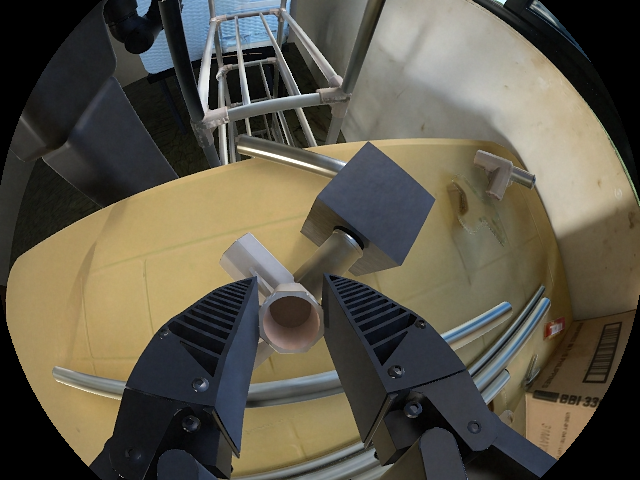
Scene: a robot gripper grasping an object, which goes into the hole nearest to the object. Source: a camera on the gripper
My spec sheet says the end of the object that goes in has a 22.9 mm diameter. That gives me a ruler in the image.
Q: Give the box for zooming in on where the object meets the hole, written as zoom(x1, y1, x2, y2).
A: zoom(200, 170, 410, 380)
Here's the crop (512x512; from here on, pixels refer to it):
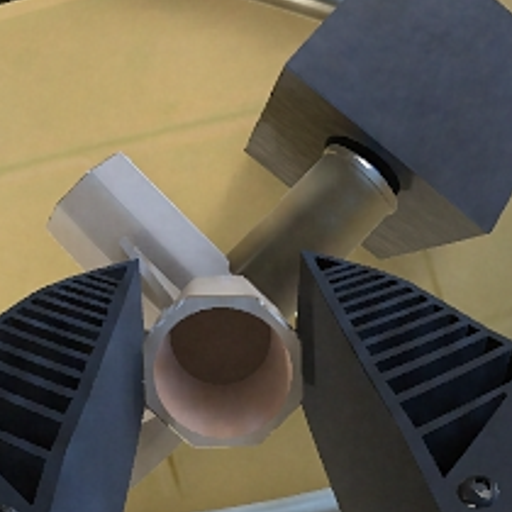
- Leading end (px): [370, 169]
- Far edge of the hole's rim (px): [352, 180]
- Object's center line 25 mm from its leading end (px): [300, 242]
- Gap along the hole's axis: 3 mm
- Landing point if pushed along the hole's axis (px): [376, 161]
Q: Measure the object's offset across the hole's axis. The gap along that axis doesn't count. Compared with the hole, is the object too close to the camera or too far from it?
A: Too close
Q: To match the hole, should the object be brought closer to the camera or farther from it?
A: Farther
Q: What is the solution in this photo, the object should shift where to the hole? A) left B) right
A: A
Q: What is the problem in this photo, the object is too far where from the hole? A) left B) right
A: B
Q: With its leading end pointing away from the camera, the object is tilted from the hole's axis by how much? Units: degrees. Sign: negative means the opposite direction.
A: -7.6
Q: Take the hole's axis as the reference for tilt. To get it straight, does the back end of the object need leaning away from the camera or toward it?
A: Toward the camera
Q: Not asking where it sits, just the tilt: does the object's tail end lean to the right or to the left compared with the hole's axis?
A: Left
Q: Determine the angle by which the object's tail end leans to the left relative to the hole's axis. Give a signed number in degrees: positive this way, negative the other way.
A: +6.8
